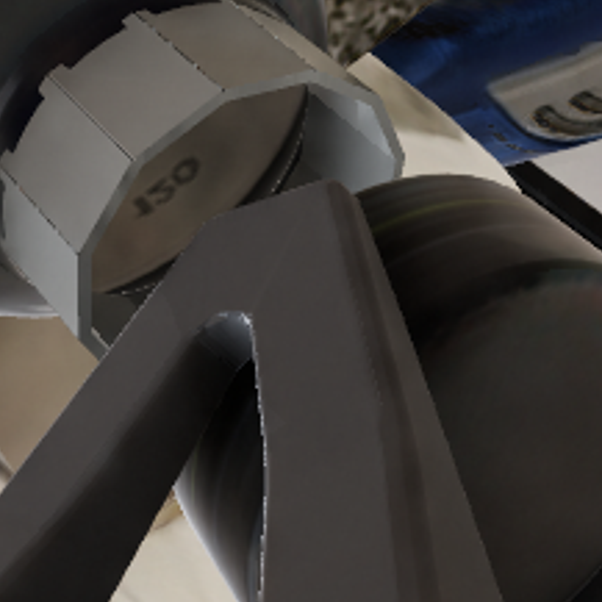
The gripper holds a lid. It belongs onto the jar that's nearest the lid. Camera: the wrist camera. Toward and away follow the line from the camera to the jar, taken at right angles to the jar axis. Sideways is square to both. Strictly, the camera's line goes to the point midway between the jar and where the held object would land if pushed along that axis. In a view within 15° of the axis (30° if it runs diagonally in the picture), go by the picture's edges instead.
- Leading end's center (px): (384, 376)
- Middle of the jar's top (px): (253, 241)
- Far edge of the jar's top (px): (331, 317)
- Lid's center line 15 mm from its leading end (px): (462, 462)
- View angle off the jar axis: 50°
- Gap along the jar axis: 20.0 mm
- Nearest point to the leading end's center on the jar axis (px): (366, 350)
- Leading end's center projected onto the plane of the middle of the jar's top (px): (274, 268)

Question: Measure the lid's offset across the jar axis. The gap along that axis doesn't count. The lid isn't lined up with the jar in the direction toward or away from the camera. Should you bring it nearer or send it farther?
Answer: Nearer

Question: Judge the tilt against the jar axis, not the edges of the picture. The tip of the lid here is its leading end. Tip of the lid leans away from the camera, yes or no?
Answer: Yes

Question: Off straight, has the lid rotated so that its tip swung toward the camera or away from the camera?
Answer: Away from the camera
